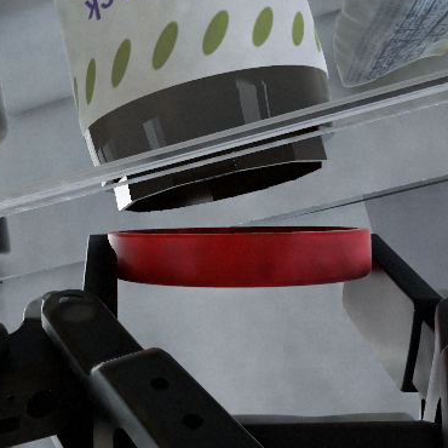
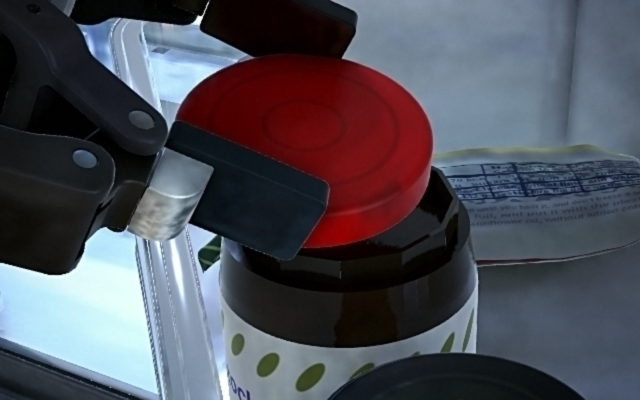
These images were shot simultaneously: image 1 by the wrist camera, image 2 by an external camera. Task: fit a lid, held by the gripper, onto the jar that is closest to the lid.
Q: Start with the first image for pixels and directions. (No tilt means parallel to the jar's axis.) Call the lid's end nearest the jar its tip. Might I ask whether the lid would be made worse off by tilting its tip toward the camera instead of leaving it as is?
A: Yes
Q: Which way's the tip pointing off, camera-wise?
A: Toward the camera.
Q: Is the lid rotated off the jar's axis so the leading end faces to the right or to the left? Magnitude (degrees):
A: Right, 11°
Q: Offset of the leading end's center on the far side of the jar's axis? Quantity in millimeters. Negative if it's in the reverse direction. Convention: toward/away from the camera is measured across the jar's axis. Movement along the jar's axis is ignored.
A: -10.4
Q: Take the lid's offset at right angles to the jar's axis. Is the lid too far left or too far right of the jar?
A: right
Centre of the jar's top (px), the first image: (223, 189)
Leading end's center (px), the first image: (235, 229)
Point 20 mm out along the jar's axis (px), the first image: (239, 263)
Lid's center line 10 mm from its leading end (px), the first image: (236, 269)
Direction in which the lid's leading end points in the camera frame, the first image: [-0.02, -1.00, 0.09]
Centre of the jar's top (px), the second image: (345, 197)
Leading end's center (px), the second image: (302, 159)
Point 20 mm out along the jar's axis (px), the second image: (343, 128)
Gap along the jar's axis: 11.7 mm
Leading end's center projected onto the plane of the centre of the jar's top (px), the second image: (304, 199)
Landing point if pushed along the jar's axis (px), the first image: (224, 184)
